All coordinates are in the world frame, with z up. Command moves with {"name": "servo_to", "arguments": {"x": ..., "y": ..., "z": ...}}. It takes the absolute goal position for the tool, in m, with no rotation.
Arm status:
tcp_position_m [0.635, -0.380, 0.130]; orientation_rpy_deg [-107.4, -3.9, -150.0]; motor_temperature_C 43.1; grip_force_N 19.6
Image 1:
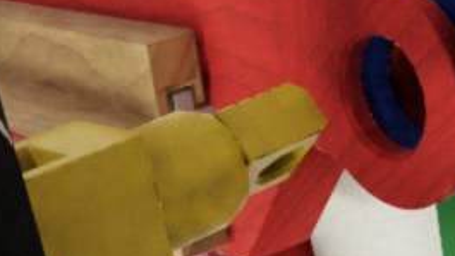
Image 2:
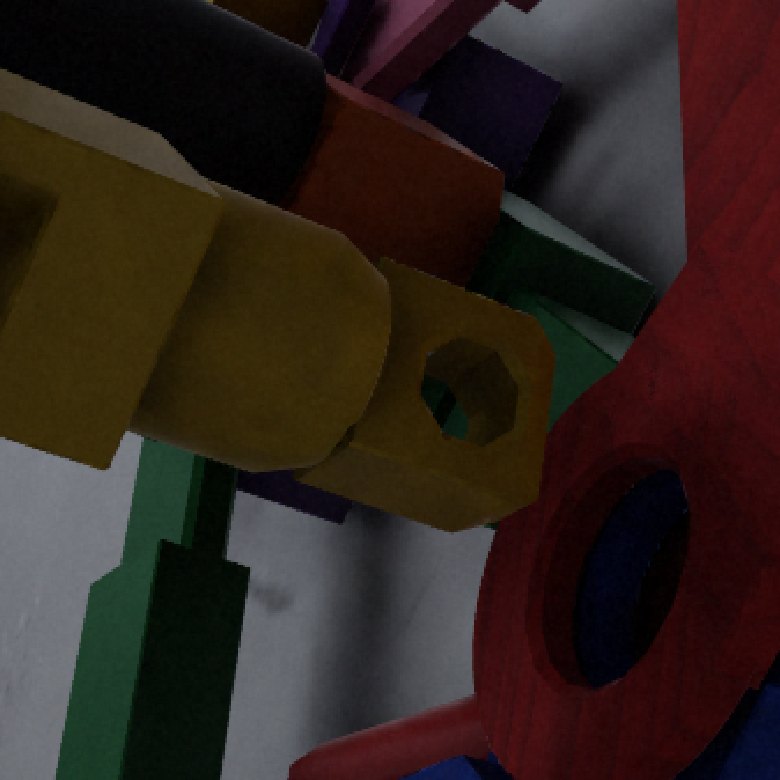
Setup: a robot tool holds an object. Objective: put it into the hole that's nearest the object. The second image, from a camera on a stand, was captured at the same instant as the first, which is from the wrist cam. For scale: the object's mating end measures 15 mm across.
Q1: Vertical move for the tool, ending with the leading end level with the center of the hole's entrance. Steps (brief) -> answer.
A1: Now at [0.635, -0.380, 0.130]
Move by [0.000, 0.000, -0.010]
x: 0.635 + 0.000 = 0.635
y: -0.380 + 0.000 = -0.380
z: 0.130 - 0.010 = 0.120
=> {"name": "servo_to", "arguments": {"x": 0.635, "y": -0.380, "z": 0.120}}
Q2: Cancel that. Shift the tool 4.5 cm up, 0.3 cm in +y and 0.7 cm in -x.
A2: {"name": "servo_to", "arguments": {"x": 0.628, "y": -0.377, "z": 0.175}}
